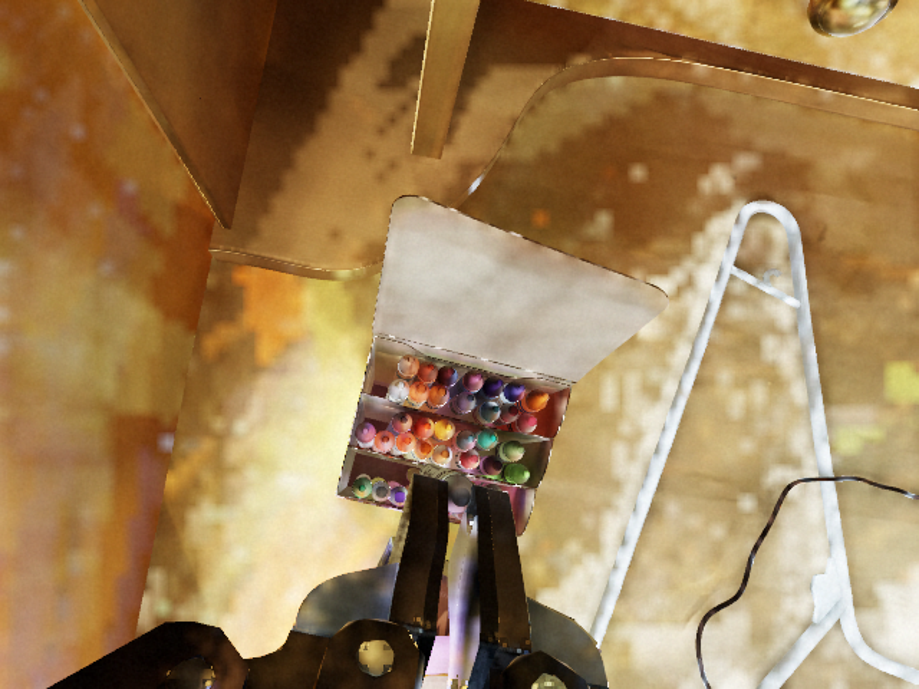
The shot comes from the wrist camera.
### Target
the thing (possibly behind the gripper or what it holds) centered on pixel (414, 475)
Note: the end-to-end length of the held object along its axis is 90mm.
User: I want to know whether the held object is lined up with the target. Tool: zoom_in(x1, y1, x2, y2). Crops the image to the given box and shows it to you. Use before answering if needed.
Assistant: zoom_in(370, 400, 520, 550)
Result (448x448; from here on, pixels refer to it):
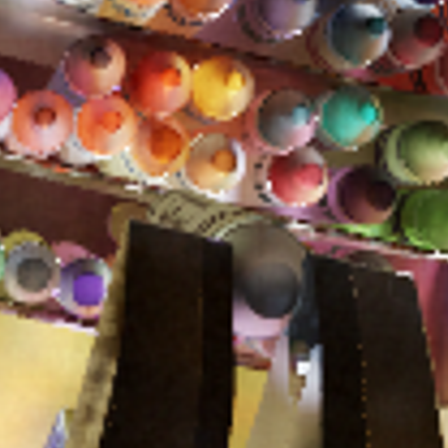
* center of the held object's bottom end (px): (179, 223)
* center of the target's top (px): (130, 224)
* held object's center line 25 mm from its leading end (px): (195, 235)
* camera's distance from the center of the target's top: 30.4 cm
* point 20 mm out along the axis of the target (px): (140, 227)
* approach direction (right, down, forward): [-0.15, 0.20, 0.97]
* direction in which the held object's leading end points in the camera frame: [-0.11, 0.17, 0.98]
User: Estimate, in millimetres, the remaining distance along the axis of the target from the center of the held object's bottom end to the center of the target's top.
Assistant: Hard to tell from nearly end-on: about 86 to 117 mm. A side view would settle it.
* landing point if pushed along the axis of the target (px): (114, 213)
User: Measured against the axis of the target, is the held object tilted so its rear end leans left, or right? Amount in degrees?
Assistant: 2° left
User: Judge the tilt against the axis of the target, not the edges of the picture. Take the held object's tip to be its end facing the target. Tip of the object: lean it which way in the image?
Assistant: Left
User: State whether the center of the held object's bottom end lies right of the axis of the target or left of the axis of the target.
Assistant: left
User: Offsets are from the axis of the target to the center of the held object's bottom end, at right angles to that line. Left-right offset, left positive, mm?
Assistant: 3 mm
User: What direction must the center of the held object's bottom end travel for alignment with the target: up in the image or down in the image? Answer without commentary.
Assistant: down
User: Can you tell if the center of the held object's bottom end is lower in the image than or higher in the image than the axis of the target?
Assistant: higher
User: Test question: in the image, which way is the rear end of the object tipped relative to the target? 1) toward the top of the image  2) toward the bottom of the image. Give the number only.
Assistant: 2
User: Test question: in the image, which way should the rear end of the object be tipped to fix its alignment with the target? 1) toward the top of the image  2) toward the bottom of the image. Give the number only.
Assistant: 1
